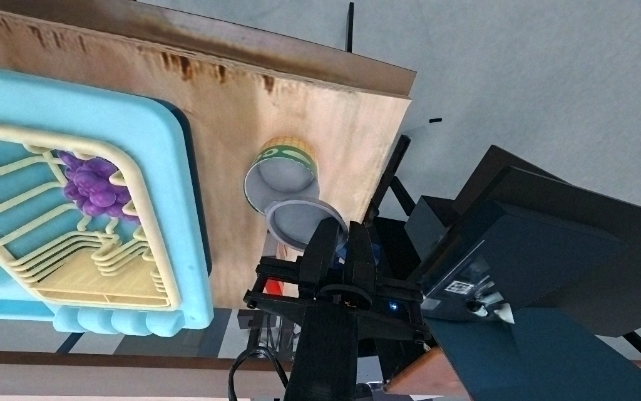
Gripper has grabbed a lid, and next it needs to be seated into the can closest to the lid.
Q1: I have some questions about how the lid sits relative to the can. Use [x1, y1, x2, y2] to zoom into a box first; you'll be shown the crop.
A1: [170, 70, 410, 310]
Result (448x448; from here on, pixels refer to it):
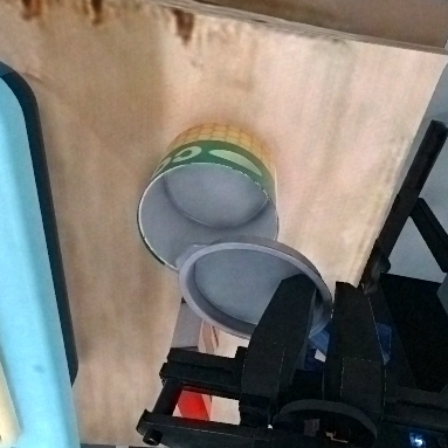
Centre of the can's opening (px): [209, 226]
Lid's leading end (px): [259, 283]
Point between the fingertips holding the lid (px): [325, 297]
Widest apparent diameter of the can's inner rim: 137 px
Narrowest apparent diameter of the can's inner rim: 112 px
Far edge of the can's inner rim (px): [206, 277]
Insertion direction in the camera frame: [-0.03, -0.58, 0.82]
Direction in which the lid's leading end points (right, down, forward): [0.19, -0.70, 0.69]
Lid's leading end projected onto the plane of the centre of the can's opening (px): [259, 244]
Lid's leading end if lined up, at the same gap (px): [201, 264]
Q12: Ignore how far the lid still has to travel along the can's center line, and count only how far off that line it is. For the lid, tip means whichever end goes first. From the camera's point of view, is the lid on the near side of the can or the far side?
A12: The far side.
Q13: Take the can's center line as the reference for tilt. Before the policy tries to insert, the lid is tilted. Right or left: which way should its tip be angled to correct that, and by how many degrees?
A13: Left, 11 degrees
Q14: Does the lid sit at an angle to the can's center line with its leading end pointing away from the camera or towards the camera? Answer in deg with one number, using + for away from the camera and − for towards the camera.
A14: -12
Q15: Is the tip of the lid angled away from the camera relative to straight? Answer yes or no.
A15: no
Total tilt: 16°
